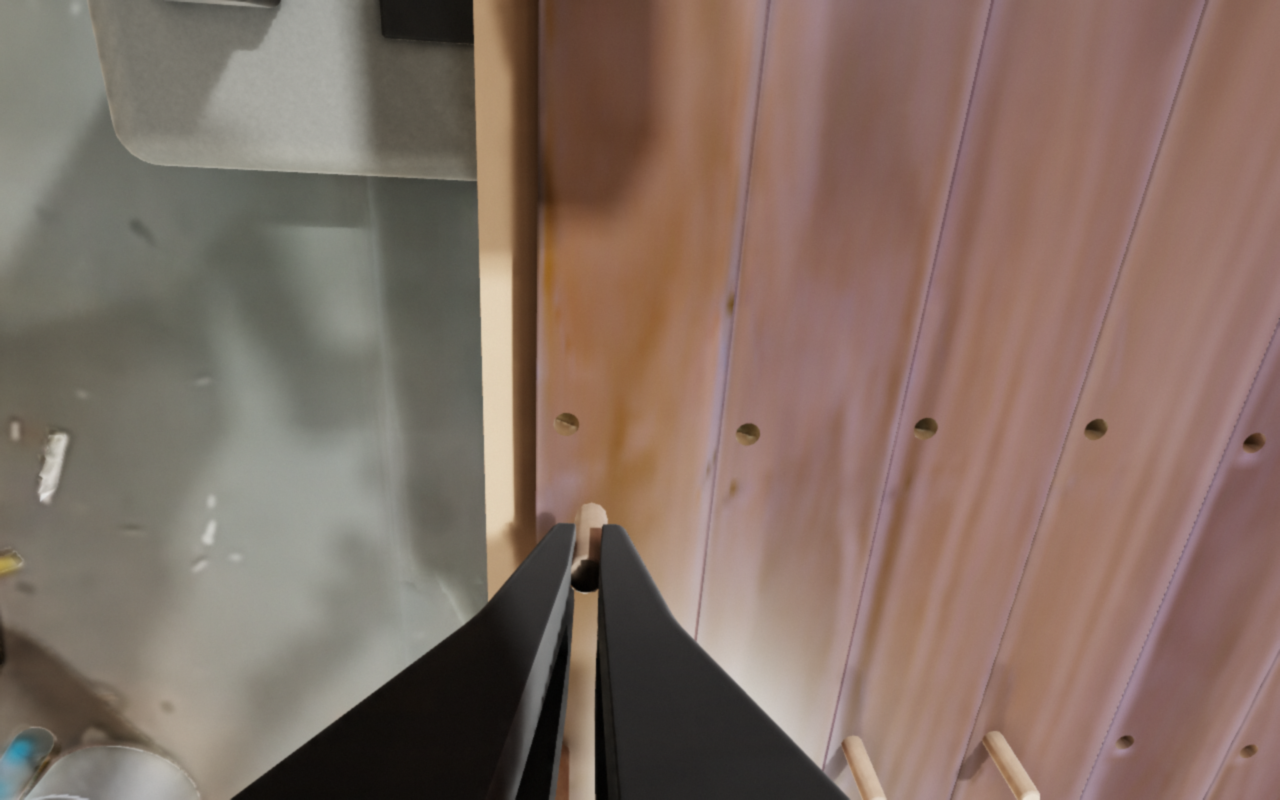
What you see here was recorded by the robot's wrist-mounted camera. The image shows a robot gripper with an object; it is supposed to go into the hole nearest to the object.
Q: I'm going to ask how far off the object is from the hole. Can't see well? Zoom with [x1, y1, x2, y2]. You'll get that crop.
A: [300, 320, 700, 720]
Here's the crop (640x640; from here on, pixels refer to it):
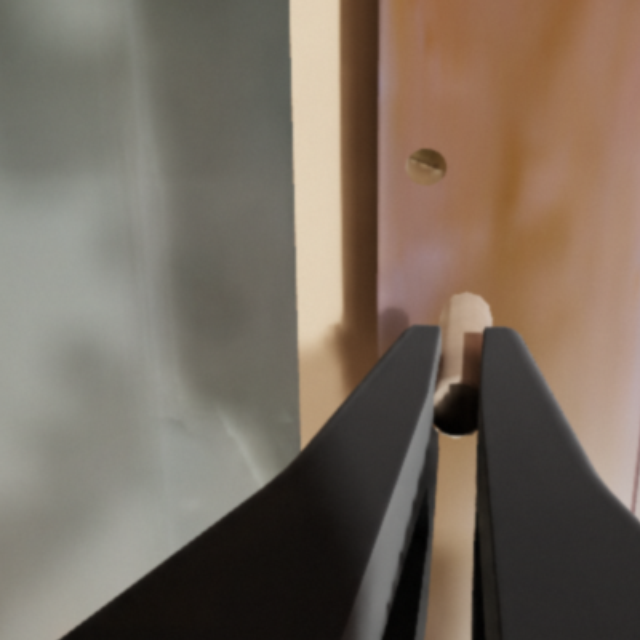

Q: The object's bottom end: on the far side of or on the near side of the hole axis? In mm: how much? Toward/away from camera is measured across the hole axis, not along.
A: 3.4 mm to the far side

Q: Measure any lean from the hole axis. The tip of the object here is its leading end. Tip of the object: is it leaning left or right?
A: Right.

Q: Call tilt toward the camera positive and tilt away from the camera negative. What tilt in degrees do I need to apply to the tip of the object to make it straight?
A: +17°

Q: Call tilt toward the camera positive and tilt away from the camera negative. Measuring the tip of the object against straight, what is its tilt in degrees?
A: -17°
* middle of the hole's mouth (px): [426, 167]
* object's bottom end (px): [466, 315]
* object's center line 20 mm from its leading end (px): [460, 372]
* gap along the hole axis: 30.9 mm
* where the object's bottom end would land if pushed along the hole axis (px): [462, 190]
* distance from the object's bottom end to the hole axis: 5.9 mm
